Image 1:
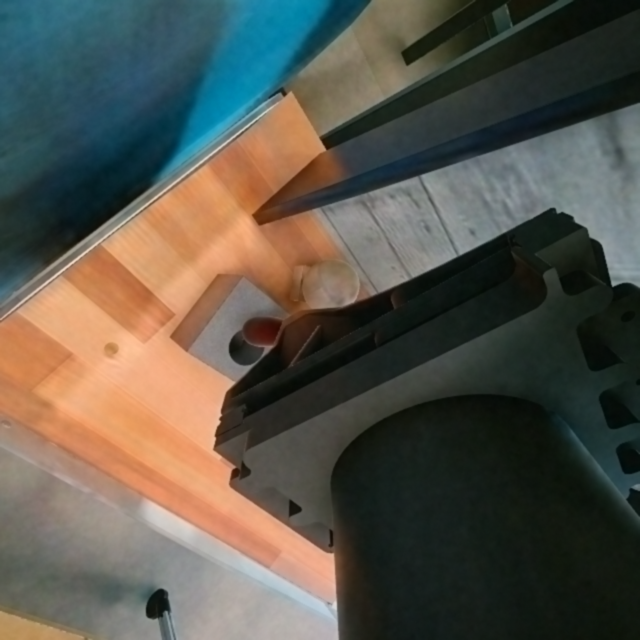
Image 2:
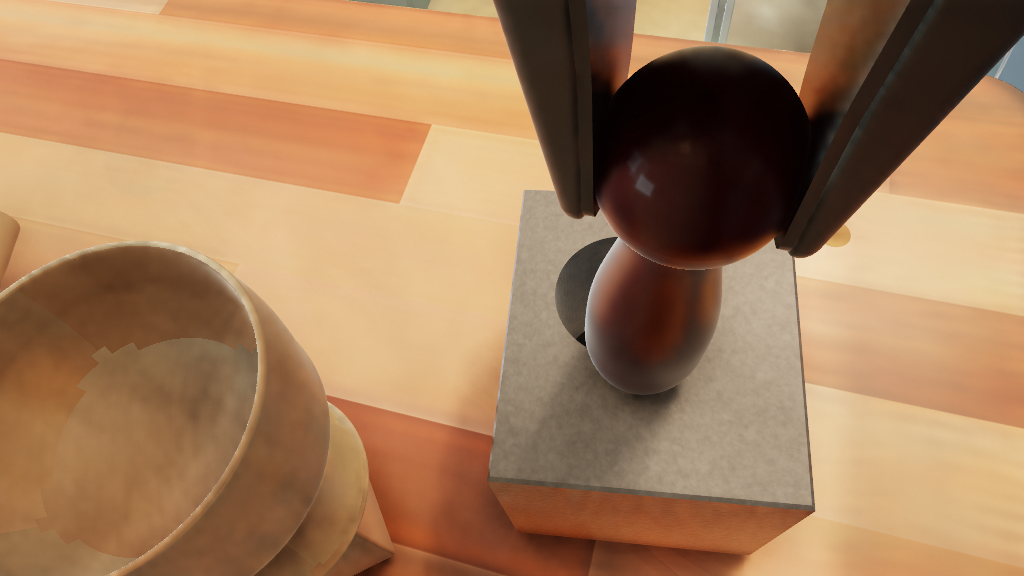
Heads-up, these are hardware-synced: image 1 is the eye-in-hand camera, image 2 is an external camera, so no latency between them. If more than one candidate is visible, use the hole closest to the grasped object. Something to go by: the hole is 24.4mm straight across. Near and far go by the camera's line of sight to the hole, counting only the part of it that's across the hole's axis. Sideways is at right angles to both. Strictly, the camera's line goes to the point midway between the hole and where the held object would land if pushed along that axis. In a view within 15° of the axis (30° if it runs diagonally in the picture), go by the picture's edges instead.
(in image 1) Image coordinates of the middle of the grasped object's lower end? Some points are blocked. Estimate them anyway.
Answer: (253, 331)

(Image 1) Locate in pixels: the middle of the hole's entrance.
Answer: (247, 347)

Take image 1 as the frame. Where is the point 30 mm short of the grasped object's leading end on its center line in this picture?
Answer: (277, 331)

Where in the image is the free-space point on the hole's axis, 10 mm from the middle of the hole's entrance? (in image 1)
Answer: (253, 350)

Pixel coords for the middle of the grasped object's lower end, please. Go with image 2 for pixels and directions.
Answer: (640, 346)

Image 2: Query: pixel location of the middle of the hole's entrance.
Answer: (622, 294)

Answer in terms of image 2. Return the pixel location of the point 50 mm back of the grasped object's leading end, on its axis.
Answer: (677, 226)

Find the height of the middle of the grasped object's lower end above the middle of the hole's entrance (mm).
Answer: 1.6 mm

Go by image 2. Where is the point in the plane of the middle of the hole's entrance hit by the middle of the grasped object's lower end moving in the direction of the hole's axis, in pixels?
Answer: (640, 349)

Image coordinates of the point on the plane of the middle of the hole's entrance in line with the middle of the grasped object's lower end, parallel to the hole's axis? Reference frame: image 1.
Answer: (252, 330)

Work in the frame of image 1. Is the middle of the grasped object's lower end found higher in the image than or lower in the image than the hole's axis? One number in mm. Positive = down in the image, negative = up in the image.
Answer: -11.0

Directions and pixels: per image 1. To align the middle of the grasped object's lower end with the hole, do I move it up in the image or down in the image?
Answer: Down

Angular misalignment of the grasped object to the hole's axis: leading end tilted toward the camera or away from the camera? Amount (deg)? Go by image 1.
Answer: 0°

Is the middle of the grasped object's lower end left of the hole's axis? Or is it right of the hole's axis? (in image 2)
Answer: Right
